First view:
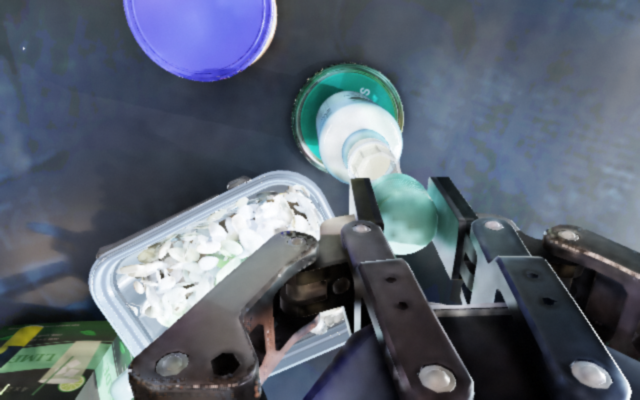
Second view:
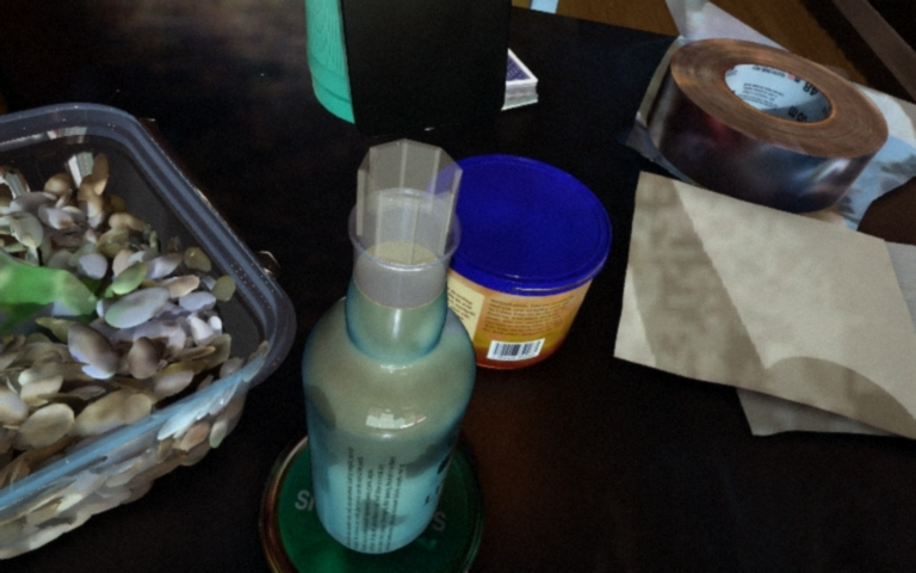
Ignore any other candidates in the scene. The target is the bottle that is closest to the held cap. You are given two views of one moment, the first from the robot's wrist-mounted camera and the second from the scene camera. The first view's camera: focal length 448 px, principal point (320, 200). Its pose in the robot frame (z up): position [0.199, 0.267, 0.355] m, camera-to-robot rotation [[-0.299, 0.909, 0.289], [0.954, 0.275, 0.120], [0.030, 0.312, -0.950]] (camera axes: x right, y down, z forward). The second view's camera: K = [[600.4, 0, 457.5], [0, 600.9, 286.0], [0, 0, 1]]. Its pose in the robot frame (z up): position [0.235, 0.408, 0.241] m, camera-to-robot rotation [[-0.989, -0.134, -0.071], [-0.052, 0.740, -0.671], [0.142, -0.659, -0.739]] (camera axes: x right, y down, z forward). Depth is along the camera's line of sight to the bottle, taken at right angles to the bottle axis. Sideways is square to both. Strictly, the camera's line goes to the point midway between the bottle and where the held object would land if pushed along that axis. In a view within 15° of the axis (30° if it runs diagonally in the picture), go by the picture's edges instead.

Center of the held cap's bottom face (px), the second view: (390, 87)
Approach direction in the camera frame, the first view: [-0.03, -0.31, 0.95]
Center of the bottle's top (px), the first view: (378, 175)
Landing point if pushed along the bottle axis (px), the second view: (383, 182)
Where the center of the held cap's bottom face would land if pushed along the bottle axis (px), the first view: (385, 188)
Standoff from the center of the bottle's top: 20.0 mm

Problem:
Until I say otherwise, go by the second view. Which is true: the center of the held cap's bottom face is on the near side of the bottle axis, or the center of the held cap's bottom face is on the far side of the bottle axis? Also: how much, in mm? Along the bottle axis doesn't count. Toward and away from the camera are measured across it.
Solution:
Near side, 4.6 mm

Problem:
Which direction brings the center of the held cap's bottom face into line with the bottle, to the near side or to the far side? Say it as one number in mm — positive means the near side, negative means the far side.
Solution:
-4.6
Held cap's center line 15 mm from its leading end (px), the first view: (401, 217)

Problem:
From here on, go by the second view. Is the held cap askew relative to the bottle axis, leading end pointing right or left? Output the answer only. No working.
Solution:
Right

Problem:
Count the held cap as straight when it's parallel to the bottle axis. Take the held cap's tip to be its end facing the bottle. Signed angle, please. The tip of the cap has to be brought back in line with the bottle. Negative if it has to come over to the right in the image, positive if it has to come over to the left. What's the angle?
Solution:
2°
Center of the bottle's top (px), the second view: (411, 170)
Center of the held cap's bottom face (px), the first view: (394, 203)
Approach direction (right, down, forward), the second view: [-0.14, 0.66, 0.74]
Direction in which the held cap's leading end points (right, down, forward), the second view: [-0.10, 0.66, 0.74]
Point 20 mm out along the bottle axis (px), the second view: (420, 76)
